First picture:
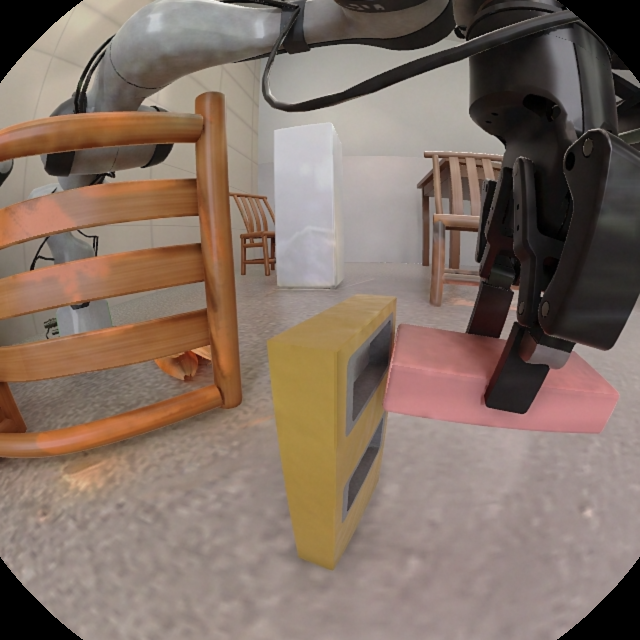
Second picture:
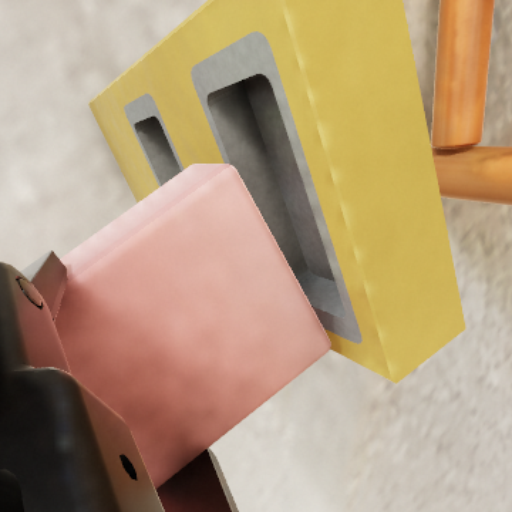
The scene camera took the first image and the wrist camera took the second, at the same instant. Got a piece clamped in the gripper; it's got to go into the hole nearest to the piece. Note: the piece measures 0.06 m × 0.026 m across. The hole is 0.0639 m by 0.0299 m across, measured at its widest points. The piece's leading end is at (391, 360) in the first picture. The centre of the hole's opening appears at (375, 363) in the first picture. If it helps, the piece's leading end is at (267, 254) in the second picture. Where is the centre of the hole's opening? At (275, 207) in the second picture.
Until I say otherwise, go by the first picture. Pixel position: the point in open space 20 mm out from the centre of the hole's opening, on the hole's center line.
(414, 369)
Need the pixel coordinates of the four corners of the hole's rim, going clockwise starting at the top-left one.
(390, 318), (388, 365), (352, 424), (354, 361)
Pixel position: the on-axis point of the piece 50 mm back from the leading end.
(480, 374)
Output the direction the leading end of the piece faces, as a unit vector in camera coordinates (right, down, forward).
[-0.94, -0.15, 0.29]
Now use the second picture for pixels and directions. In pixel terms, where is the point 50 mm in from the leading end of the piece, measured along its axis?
(119, 366)
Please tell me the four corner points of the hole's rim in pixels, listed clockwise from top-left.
(203, 95), (266, 70), (348, 321), (280, 293)
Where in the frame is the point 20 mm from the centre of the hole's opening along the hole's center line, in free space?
(213, 244)
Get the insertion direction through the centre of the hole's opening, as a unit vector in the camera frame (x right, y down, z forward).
[0.83, -0.51, 0.23]
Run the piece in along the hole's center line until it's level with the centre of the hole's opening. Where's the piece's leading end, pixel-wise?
(284, 243)
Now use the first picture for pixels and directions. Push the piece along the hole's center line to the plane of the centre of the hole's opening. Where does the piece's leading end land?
(380, 359)
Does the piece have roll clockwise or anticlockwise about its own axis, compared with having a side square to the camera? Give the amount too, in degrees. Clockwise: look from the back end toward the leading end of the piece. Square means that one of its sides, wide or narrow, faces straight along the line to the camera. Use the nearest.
Anticlockwise, 25°
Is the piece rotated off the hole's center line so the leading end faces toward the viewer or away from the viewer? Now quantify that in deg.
Toward, 9°
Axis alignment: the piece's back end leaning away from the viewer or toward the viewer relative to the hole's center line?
Away
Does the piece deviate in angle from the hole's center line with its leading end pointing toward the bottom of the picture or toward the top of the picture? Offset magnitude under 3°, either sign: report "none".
none
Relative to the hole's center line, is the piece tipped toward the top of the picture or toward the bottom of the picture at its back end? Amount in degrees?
Down, 1°
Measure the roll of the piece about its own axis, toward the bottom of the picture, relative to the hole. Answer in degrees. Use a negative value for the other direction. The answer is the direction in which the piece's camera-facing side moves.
1
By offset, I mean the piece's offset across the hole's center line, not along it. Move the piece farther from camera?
No
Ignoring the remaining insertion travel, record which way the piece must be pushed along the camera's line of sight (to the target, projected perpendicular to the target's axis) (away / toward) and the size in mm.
Toward, 11 mm
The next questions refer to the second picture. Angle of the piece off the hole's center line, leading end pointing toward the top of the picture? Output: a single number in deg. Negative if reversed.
5
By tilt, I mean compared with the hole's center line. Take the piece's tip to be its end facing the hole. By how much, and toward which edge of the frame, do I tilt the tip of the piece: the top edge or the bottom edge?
5° toward the bottom edge
